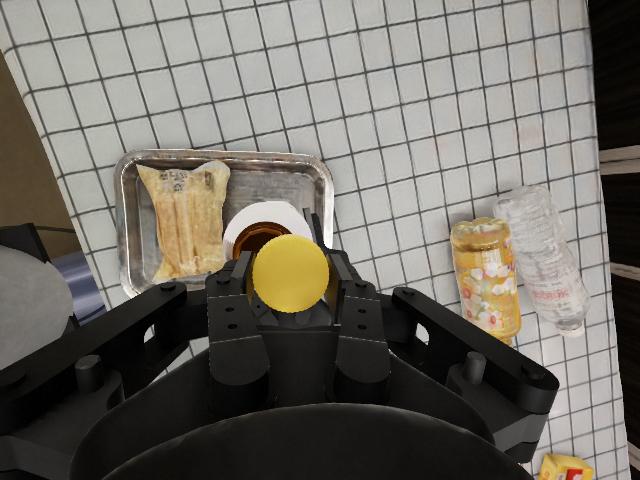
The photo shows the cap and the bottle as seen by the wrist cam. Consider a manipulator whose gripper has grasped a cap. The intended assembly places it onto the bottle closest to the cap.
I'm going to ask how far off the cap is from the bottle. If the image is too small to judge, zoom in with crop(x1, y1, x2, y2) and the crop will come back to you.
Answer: crop(200, 170, 370, 340)
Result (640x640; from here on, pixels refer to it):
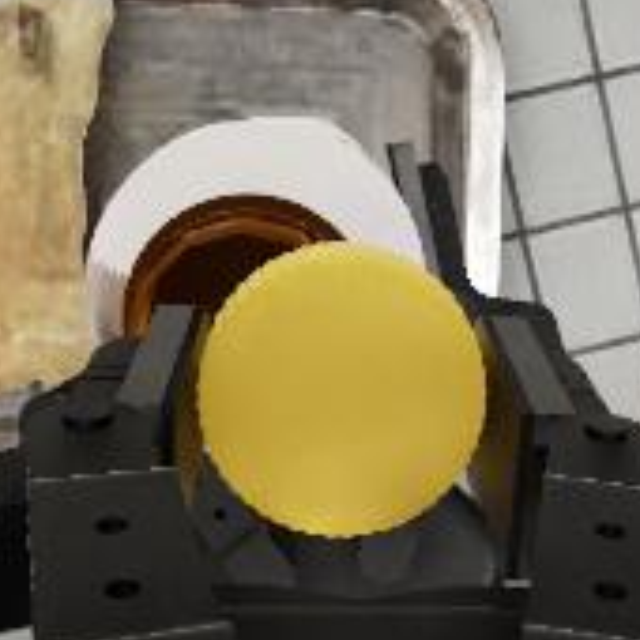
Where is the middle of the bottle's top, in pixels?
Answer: (243, 336)
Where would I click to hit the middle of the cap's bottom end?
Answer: (342, 377)
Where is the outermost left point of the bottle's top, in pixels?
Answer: (126, 339)
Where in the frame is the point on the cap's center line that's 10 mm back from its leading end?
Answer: (343, 395)
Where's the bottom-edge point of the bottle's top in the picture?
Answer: (246, 446)
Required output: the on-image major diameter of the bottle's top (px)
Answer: 231 px
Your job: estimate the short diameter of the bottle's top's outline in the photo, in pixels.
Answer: 219 px
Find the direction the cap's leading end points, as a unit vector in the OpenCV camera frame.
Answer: [-0.12, -0.14, 0.98]
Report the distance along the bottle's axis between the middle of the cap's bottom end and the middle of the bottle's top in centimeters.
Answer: Can't tell exactly when looking along the axis: roughly 0.00 to 1.80 cm. A look from the side would settle it.
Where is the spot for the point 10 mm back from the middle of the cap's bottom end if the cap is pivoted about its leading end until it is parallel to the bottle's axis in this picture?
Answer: (343, 395)
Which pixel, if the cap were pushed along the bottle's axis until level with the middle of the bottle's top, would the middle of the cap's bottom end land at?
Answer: (341, 363)
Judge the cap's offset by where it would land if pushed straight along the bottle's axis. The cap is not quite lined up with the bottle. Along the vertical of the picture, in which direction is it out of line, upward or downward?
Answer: Downward
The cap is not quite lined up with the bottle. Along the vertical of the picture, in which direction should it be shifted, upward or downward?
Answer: Upward
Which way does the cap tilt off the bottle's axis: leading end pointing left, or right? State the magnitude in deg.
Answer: 0°
